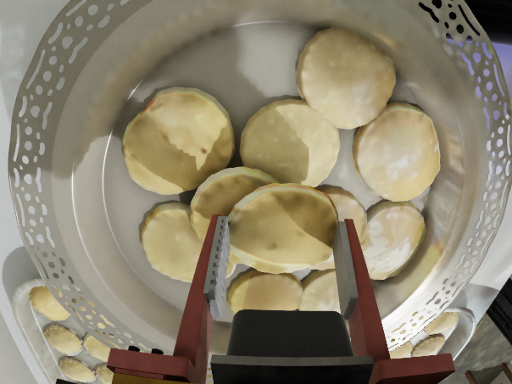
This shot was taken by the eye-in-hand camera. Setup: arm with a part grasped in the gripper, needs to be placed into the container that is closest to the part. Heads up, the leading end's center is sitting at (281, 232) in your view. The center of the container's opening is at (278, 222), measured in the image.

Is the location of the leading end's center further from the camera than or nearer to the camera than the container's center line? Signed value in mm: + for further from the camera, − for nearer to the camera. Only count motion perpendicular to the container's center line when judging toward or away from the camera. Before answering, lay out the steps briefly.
Leading end at (281, 232), container at (278, 222)
Gap along the axis ≈ 6.7 mm
Pushed straight in, it lands at (279, 225)
Its miss has a component of 2.8 px further from the camera
Scale that way ≈ 1.74 px/mm
Offset = 2.8 / 1.74 = 1.6 mm
=> 1.6
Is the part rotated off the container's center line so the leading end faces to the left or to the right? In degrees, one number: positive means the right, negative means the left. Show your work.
Leading end at (281, 232)
10 mm back along its center line: (281, 243)
If it were straight, that would be at (284, 243)
The difference has a component of 3.0 px to the left
At about 2.21 px/mm, that's 3.0 / 2.21 = 1.4 mm
Its rear end leans asin(1.4 / 10) = 8° that way, so its leading end points to the right
=> 8
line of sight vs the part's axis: 32 degrees
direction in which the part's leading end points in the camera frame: [-0.04, -0.56, 0.83]
